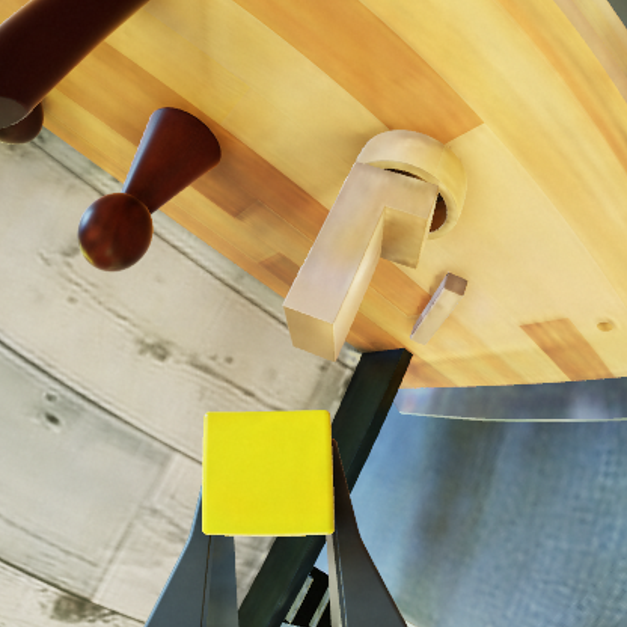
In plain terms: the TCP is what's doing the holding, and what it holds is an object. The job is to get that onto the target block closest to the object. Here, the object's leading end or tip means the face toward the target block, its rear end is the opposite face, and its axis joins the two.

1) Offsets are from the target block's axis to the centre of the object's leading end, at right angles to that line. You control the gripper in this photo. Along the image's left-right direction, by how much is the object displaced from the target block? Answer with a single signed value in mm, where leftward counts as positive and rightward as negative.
-1.8 mm

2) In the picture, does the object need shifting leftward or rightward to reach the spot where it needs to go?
It needs shifting leftward.

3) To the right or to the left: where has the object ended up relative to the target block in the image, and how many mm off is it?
To the right, 1.8 mm

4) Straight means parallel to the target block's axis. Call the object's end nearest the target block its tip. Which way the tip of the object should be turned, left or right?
It should be turned to the right.

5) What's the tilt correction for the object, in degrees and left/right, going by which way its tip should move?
26° right

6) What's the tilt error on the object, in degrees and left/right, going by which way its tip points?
26° left

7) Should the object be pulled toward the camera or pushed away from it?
pulled
